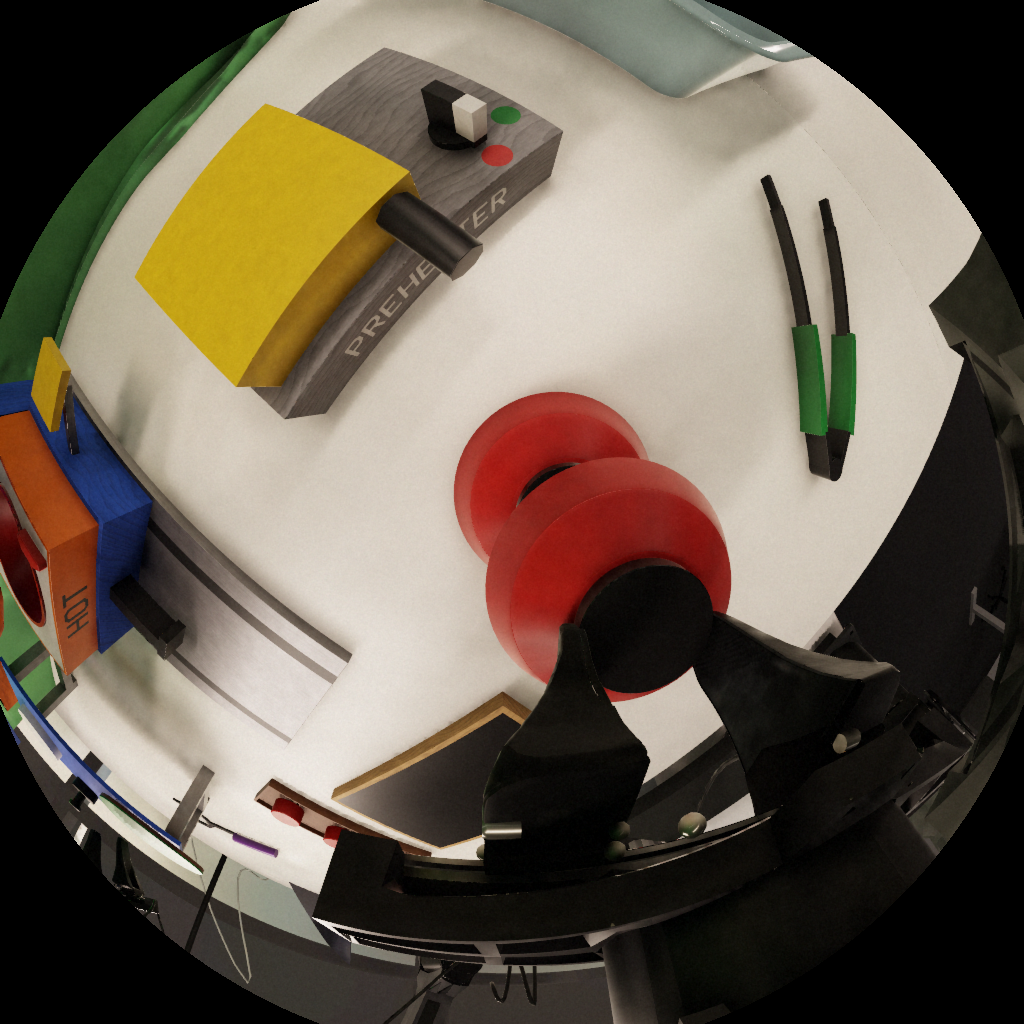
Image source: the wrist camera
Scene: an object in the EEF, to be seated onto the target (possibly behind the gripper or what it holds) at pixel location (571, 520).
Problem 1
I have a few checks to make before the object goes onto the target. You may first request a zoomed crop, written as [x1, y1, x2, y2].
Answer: [420, 370, 750, 700]
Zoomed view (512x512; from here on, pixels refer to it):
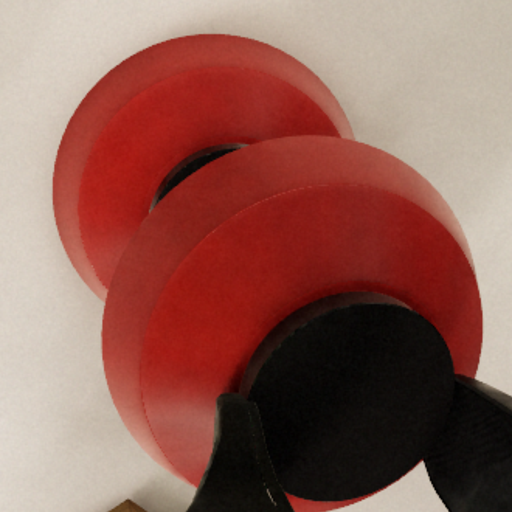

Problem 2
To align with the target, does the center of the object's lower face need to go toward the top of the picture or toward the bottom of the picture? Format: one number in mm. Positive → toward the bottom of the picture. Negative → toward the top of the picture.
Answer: -24.2

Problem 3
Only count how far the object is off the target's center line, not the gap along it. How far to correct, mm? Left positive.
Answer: 16.9 mm

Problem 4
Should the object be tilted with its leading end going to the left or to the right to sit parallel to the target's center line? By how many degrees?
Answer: 2 deg left

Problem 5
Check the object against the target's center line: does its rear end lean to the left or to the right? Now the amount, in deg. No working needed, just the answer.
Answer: 2 deg left

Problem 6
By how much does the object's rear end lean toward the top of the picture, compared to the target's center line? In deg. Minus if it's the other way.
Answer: +7

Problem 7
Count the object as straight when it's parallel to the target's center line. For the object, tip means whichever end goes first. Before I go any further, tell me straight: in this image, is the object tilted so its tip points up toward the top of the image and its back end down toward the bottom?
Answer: No

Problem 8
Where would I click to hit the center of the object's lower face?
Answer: (304, 340)

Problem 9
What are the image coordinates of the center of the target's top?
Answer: (235, 233)

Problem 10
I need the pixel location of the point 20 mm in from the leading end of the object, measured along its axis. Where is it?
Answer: (327, 371)

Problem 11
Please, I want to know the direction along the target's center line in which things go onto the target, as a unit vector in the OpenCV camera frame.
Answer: [-0.04, -0.30, 0.95]

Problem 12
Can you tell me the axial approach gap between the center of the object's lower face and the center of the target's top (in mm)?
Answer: 16.3

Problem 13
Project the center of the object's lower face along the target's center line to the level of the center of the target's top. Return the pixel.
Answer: (288, 313)

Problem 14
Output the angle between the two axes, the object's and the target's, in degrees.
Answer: 8
